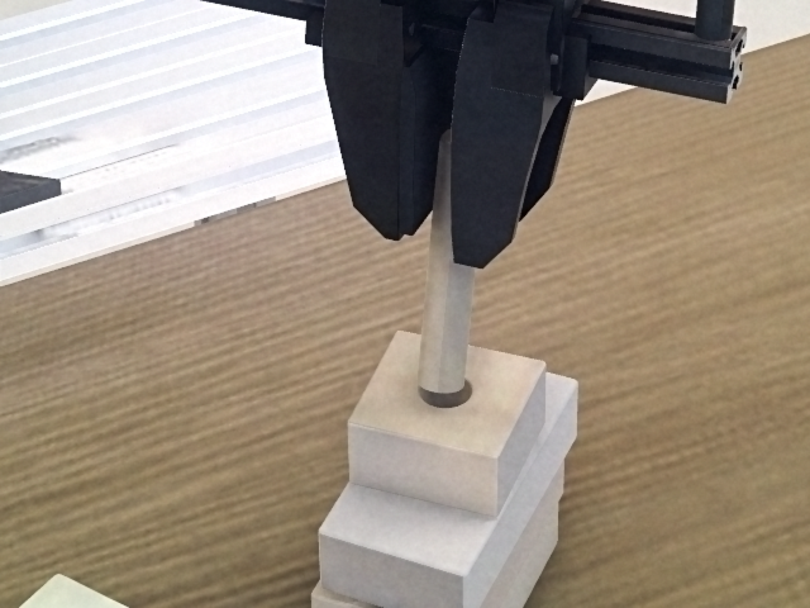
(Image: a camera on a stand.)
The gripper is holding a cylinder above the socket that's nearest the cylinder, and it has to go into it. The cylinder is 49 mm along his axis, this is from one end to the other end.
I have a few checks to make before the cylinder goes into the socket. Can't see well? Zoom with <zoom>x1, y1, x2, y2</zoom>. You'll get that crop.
<zoom>270, 190, 540, 460</zoom>
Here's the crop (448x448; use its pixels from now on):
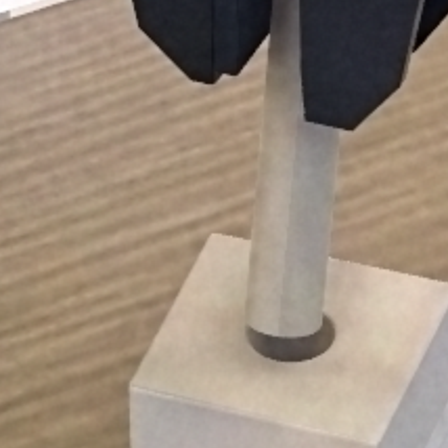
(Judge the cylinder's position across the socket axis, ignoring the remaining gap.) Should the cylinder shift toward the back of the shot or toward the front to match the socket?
Toward the back
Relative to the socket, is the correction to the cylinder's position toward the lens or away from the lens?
Away from the lens
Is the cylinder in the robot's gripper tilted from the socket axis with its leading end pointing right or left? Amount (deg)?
left, 5 degrees
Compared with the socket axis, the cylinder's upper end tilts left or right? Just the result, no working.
right
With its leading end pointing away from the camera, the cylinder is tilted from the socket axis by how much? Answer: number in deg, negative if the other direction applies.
-14
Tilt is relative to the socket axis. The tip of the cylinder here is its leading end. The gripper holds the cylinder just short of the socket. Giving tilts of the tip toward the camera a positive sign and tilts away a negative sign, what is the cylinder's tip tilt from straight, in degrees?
+14°
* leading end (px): x=283, y=320
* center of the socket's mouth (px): x=291, y=332
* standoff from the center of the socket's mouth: 2.8 mm
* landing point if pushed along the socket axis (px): x=283, y=340
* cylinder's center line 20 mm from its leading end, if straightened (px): x=281, y=179
